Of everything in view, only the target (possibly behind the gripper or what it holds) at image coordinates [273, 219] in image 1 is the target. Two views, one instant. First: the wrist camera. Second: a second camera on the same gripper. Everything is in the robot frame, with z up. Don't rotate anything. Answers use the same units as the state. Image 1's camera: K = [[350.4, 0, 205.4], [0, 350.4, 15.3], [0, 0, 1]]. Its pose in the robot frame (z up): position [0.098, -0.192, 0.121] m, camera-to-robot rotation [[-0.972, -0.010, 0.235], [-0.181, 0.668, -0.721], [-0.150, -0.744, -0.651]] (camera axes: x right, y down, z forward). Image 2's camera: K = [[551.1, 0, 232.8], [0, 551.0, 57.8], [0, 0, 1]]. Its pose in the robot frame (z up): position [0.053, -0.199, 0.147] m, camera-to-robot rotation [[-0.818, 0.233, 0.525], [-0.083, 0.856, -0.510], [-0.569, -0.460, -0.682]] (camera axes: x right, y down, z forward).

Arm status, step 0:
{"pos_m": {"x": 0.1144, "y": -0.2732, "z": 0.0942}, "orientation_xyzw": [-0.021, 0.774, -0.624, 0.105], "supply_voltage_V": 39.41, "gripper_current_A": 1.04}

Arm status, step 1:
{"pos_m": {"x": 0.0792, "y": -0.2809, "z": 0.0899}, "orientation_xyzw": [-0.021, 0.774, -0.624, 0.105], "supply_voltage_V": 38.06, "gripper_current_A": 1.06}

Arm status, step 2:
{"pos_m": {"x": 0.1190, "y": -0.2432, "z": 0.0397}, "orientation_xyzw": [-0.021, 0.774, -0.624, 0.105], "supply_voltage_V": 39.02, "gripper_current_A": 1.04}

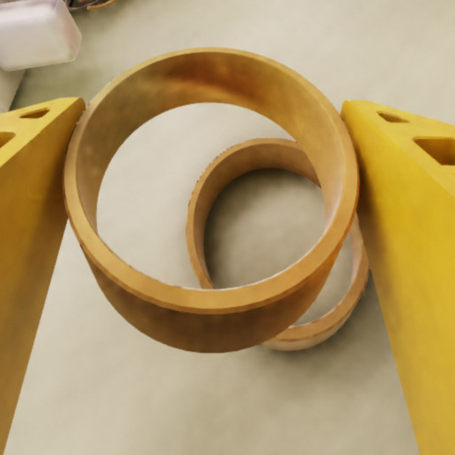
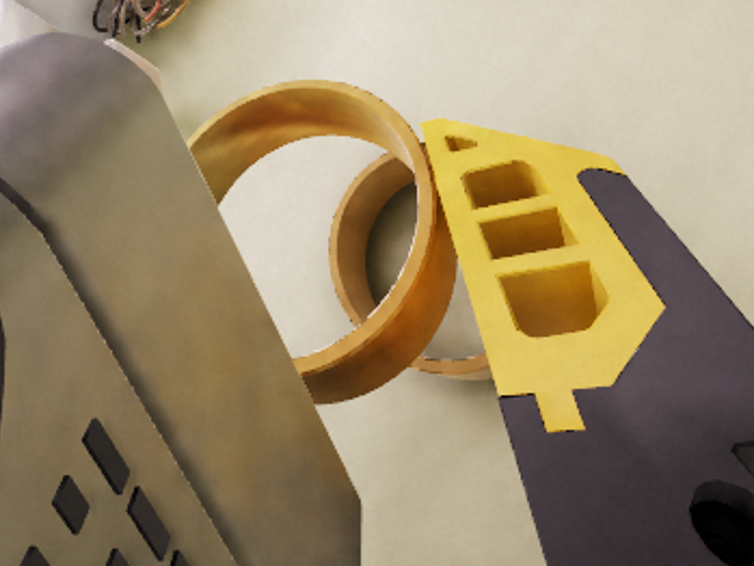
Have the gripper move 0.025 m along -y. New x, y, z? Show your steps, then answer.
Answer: Now at {"x": 0.1190, "y": -0.2432, "z": 0.0397}
Move by {"x": 0.0000, "y": -0.0250, "z": 0.0000}
x: 0.1190 + 0.0000 = 0.1190
y: -0.2432 - 0.0250 = -0.2682
z: 0.0397 + 0.0000 = 0.0397
So: {"x": 0.1190, "y": -0.2682, "z": 0.0397}
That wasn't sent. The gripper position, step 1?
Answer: {"x": 0.0792, "y": -0.2809, "z": 0.0899}
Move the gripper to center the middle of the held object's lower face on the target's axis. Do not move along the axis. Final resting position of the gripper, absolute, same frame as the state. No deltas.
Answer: {"x": 0.1029, "y": -0.2517, "z": 0.0397}
